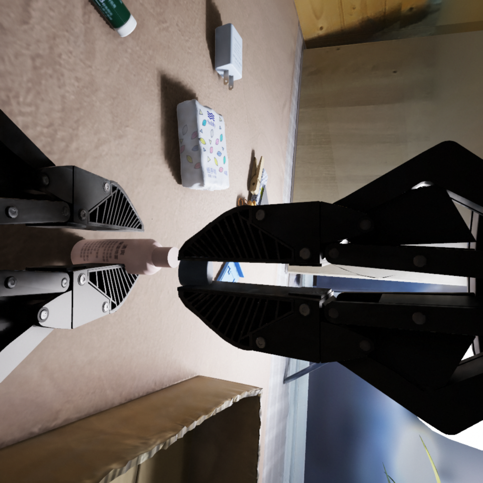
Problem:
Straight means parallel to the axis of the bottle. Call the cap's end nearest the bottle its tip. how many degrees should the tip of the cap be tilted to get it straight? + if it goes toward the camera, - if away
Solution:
-17.3°
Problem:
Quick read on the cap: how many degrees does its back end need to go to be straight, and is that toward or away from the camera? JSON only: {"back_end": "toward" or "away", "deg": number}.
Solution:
{"back_end": "toward", "deg": 17.3}
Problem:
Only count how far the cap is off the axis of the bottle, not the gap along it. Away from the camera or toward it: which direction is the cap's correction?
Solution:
Away from the camera.
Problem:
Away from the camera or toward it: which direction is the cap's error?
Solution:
Toward the camera.
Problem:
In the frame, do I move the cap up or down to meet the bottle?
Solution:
up
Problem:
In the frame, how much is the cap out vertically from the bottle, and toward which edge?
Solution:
7.4 mm, toward the bottom edge
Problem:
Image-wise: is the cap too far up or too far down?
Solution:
Too far down
